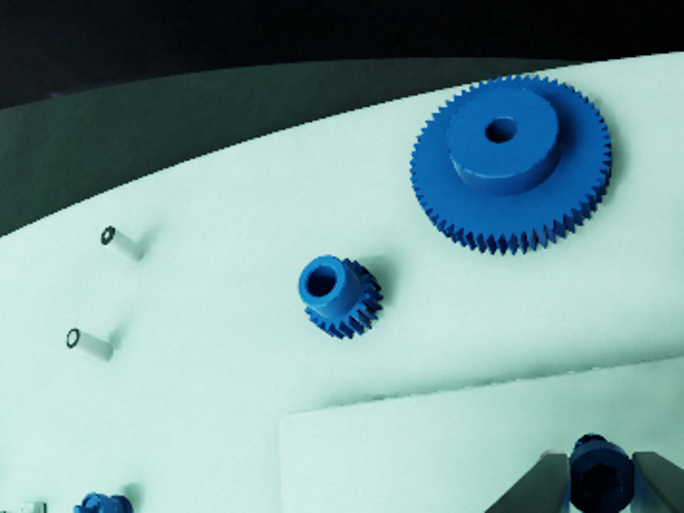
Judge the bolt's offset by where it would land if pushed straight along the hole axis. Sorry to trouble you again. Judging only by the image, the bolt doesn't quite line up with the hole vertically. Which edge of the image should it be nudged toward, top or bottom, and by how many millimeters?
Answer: Bottom, 2 mm
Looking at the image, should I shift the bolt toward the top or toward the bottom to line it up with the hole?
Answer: Shift it toward the bottom of the image.
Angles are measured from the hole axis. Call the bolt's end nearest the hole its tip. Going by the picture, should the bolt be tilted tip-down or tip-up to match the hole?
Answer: tip-down
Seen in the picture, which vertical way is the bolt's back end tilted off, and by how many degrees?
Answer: Down, 19°
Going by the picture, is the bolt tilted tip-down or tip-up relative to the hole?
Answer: tip-up
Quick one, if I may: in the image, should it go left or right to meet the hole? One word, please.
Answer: left
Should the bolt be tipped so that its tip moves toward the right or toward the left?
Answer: Its tip should move toward the right.
